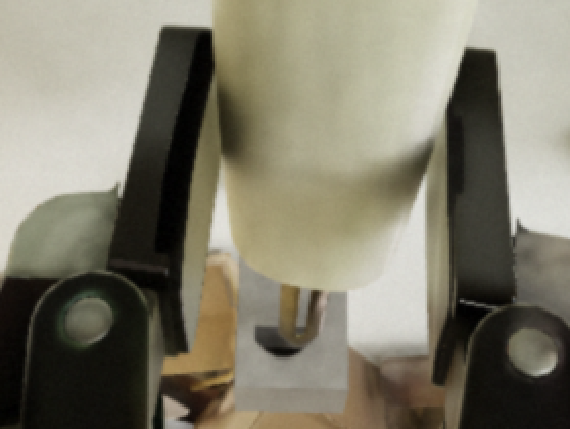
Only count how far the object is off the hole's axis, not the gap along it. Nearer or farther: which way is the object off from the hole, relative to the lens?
Nearer
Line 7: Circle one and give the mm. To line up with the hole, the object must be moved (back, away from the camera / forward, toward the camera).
Back, away from the camera, 3 mm
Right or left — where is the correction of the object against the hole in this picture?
Left
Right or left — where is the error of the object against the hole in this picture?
Right
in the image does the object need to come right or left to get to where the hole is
left
